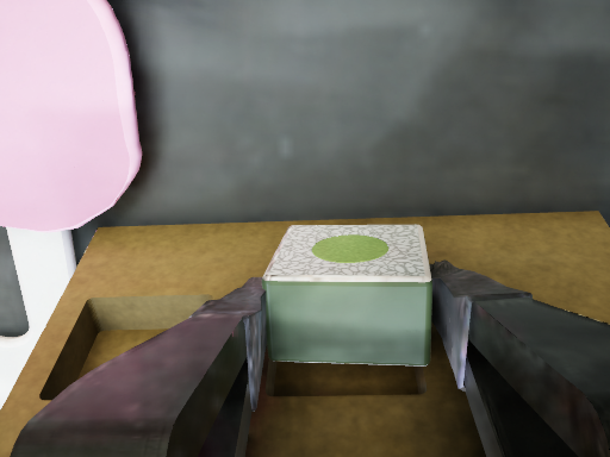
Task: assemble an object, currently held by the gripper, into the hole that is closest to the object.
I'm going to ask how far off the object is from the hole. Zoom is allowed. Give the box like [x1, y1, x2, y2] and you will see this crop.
[180, 87, 550, 457]
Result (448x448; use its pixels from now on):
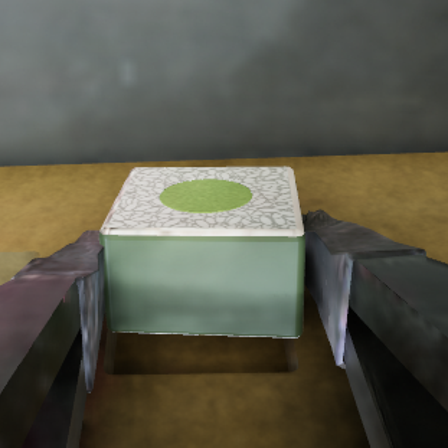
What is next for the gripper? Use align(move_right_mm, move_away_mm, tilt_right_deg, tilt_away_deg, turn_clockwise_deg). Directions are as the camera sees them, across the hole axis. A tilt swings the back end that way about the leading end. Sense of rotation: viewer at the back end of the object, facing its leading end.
align(-2.4, -0.1, 0, -12, -5)
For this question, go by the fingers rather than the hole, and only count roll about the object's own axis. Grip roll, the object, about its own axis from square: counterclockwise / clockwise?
clockwise
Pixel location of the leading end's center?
(208, 285)
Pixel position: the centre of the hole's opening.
(197, 304)
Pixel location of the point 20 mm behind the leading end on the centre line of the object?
(206, 201)
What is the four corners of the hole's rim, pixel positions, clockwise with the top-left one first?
(115, 249), (277, 244), (299, 372), (102, 375)
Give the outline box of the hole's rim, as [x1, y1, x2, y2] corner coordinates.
[102, 244, 299, 375]
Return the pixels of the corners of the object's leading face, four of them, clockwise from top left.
(134, 242), (294, 245), (303, 340), (105, 334)
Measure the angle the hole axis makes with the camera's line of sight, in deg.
45°
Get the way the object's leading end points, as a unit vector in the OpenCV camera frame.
[0.05, 0.92, 0.39]
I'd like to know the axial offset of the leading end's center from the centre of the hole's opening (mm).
5.5 mm
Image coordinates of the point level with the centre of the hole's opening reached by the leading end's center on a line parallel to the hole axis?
(208, 304)
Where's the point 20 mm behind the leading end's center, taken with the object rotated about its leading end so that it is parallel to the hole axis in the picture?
(206, 211)
